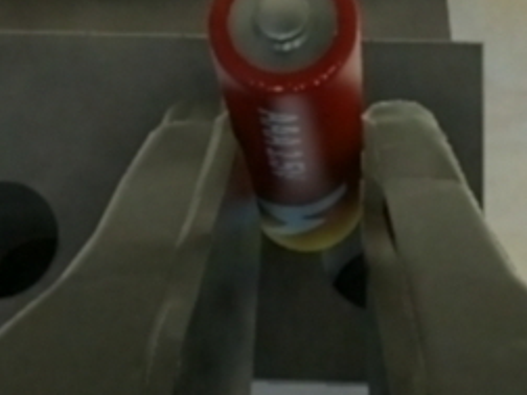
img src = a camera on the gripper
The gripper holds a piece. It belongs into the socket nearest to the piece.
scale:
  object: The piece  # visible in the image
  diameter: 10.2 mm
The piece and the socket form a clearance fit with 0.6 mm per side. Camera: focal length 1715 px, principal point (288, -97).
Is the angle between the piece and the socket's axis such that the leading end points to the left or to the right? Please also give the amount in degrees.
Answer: 0 degrees
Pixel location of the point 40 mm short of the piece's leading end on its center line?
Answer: (284, 36)
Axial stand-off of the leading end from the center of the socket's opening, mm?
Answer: Unclear from nearly end-on: probably 1 to 19 mm. A side view would help.
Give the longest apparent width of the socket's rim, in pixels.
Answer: 123 px
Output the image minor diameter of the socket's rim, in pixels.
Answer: 120 px
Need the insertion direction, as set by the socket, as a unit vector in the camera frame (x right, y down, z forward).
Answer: [0.05, 0.42, 0.91]
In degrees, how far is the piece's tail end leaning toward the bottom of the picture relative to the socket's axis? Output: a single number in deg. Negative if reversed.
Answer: 0
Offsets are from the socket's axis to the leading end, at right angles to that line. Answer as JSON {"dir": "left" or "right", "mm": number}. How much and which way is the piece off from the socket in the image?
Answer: {"dir": "left", "mm": 6.6}
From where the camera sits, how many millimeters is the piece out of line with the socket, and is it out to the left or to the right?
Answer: 6.6 mm, to the left
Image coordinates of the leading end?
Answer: (308, 196)
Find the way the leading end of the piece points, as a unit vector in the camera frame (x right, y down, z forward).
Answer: [0.05, 0.43, 0.90]
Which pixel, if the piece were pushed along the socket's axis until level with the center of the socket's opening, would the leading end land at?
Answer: (312, 224)
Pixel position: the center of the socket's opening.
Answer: (383, 251)
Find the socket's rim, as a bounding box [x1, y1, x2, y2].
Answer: [322, 191, 444, 312]
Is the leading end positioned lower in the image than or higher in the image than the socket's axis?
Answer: Higher
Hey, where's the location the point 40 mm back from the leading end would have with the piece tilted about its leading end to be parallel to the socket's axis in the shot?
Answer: (282, 40)
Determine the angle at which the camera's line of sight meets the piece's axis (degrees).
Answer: 16 degrees
